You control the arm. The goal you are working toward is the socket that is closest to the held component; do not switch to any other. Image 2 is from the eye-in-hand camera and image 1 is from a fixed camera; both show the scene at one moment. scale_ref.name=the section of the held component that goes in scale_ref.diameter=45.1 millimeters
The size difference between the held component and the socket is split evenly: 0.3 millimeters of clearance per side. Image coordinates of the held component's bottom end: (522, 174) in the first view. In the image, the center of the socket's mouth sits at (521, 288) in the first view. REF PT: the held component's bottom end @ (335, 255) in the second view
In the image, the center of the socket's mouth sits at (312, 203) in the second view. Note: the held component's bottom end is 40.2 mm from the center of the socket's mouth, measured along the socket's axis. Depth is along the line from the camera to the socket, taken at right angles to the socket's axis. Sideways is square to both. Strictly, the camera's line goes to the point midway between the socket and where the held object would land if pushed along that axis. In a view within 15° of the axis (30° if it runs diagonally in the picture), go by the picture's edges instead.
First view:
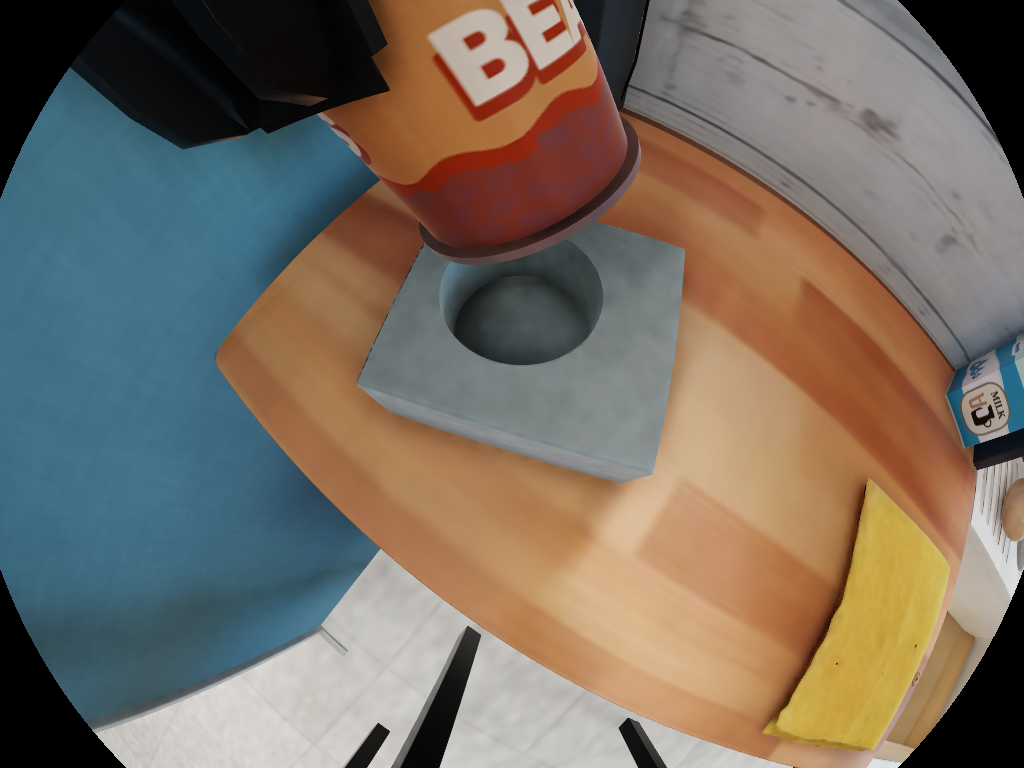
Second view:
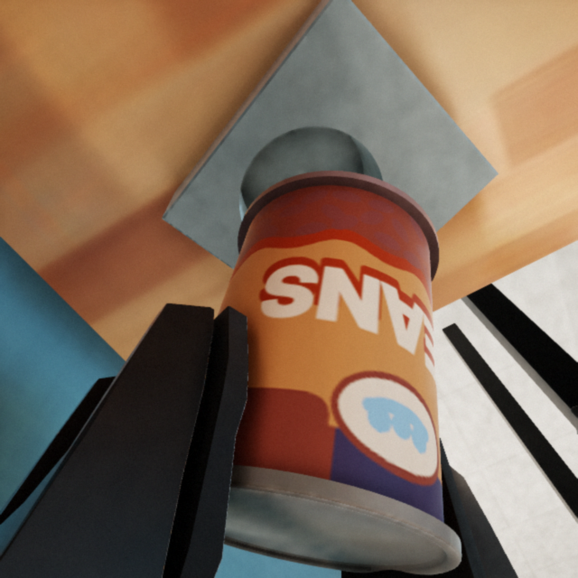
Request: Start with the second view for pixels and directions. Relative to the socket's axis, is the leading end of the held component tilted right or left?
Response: Right
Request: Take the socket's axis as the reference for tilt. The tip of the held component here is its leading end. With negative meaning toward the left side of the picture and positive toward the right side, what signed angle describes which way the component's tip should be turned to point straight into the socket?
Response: -22.3°
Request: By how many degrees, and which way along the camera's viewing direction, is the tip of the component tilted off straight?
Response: 12.8° toward the camera
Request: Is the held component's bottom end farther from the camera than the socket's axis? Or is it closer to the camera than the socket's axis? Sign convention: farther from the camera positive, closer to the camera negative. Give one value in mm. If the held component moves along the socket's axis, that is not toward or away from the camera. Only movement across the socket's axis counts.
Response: -0.5
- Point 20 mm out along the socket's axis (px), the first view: (521, 241)
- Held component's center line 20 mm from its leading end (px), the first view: (470, 89)
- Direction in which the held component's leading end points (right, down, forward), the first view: [0.44, 0.37, 0.82]
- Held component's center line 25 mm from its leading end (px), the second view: (321, 346)
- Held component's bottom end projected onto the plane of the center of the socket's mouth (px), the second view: (311, 202)
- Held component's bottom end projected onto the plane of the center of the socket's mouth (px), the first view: (521, 286)
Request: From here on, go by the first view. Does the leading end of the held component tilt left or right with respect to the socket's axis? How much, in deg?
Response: 25.0 deg right
